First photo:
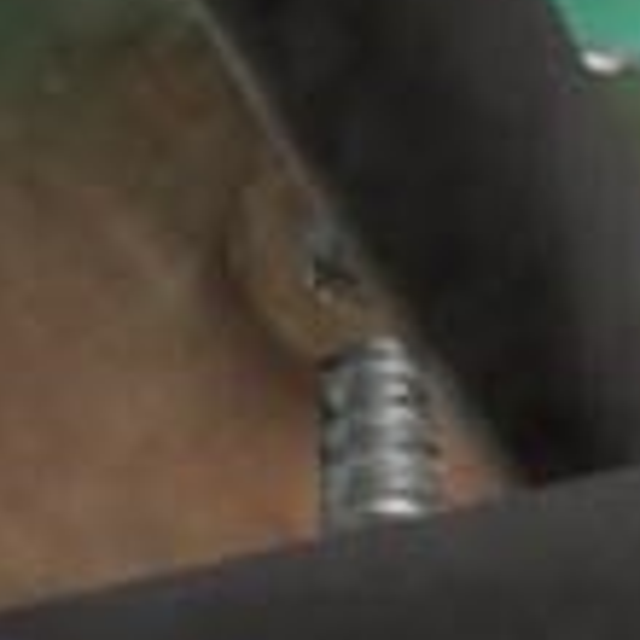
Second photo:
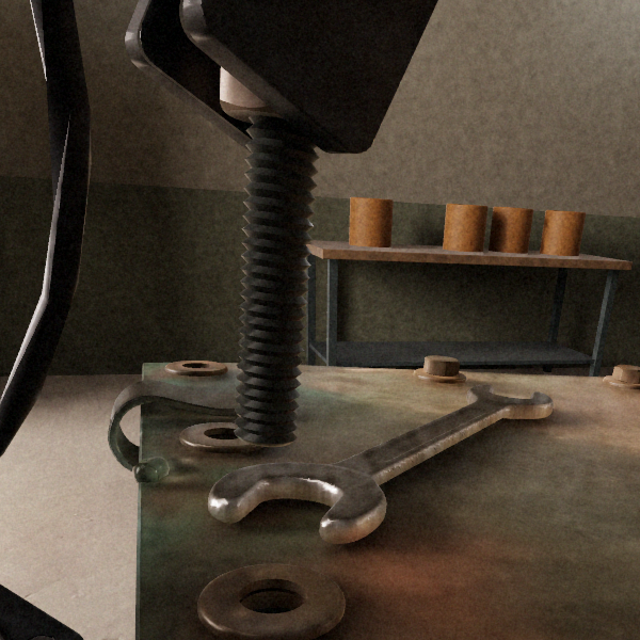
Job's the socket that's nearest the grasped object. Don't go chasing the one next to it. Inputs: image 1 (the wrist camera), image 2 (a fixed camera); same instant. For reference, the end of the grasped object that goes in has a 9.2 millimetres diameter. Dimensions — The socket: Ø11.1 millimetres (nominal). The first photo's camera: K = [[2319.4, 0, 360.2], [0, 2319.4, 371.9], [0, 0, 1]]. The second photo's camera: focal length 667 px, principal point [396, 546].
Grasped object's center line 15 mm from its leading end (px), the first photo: [381, 488]
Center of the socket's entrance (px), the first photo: [365, 255]
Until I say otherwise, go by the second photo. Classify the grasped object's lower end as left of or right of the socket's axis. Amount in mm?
Left, 1.6 mm
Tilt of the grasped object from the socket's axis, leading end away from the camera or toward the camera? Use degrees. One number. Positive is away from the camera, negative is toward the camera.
-1.0
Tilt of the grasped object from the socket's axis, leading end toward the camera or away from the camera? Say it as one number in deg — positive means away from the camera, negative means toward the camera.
-1.0
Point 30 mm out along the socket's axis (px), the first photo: [373, 420]
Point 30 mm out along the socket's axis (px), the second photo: [276, 418]
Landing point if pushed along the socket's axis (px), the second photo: [262, 597]
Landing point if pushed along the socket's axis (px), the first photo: [368, 239]
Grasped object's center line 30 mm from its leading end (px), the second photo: [279, 214]
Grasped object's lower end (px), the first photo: [375, 383]
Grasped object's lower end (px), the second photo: [265, 439]
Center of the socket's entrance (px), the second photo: [272, 596]
